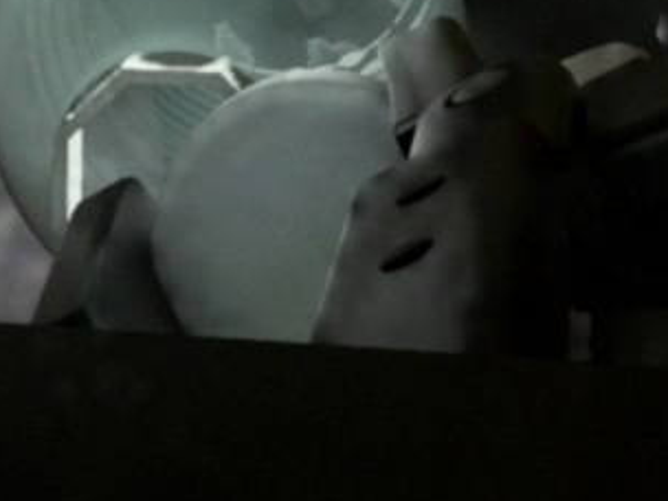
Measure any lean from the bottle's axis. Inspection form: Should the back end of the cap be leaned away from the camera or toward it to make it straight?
The back end should be leaned 5° away from the camera.
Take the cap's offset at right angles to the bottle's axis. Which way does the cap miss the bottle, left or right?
right
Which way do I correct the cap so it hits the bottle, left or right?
left
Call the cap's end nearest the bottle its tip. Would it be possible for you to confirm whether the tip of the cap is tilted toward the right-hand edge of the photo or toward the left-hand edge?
It is tilted toward the right-hand edge.
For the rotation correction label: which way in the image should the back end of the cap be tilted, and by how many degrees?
Right, 4°
